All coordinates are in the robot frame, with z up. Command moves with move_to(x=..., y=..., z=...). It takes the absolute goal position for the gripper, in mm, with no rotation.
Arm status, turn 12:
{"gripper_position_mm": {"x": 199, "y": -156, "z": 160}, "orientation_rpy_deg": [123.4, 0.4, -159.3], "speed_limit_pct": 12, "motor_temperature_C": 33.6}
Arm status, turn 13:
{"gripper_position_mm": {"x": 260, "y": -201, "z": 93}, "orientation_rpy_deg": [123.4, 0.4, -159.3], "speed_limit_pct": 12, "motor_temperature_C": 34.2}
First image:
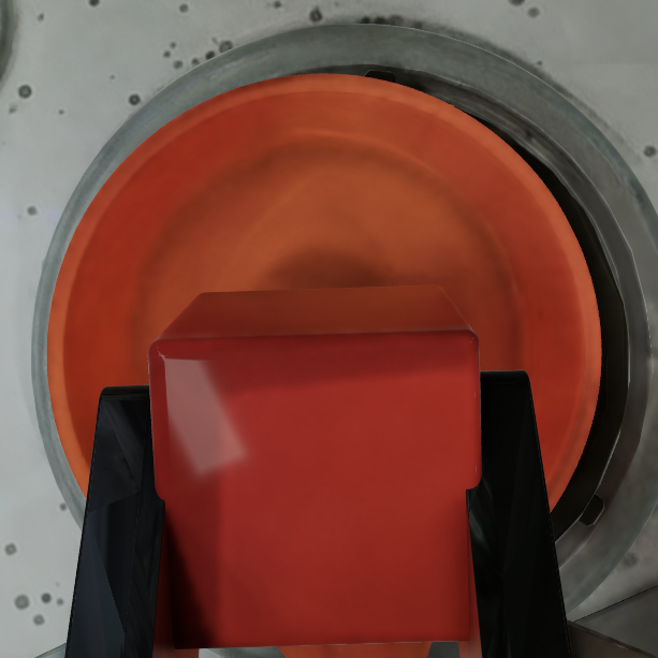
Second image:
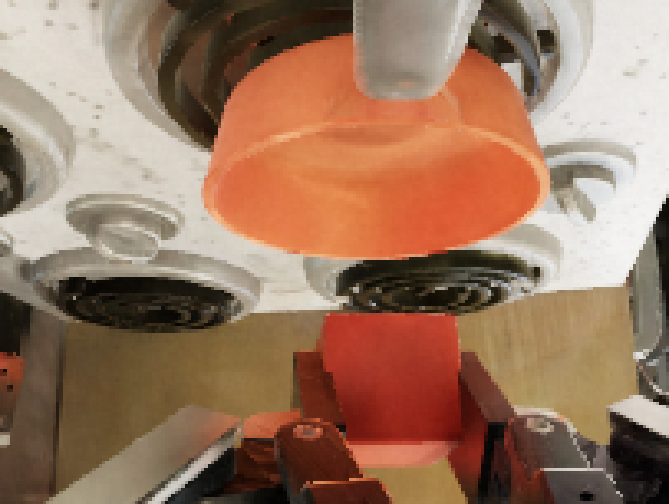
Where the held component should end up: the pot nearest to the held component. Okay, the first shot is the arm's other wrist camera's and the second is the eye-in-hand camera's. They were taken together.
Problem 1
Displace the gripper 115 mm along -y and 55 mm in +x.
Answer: move_to(x=315, y=-316, z=93)
